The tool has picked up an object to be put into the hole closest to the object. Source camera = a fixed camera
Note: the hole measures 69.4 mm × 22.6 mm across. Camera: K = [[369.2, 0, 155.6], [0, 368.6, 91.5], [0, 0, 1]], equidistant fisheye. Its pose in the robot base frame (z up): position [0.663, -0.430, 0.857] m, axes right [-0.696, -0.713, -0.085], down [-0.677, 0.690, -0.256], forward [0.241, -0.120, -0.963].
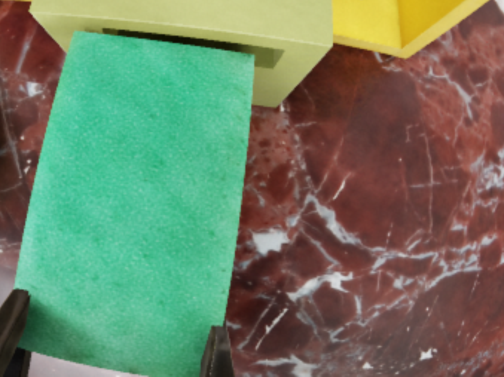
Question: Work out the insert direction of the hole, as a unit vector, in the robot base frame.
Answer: [0.59, -0.81, 0.00]
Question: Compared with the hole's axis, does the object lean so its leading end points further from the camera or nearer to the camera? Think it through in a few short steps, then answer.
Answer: If it were straight, the object would be seen about 70° from end-on
It's seen about 63° from end-on
Its rear end leans 70 - 63 = 7° nearer to the camera, so its leading end points further from the camera
So: further
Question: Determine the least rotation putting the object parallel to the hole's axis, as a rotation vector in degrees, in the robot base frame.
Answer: [-6, -4, -1]
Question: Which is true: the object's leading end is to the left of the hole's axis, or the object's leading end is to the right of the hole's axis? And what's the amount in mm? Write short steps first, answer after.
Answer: Leading end at (163, 53), hole at (192, 48)
Gap along the axis ≈ 3.8 mm
Pushed straight in, it lands at (164, 45)
Its miss has a component of 28.1 px to the left
Scale that way ≈ 2.54 px/mm
Offset = 28.1 / 2.54 = 11.1 mm
So: left, 11.1 mm
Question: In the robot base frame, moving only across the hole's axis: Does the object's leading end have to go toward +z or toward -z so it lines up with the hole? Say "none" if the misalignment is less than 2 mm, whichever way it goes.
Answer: none
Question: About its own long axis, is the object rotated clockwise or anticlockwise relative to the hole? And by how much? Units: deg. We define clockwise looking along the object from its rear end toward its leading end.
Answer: clockwise, 4 deg
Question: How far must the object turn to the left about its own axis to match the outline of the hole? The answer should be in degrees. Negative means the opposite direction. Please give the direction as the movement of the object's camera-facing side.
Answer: +4
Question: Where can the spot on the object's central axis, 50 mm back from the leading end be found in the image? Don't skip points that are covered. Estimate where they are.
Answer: (141, 180)
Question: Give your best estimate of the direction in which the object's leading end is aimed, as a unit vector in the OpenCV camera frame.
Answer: [0.16, -0.92, 0.36]
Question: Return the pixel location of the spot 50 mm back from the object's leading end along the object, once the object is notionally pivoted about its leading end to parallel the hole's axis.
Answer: (141, 181)
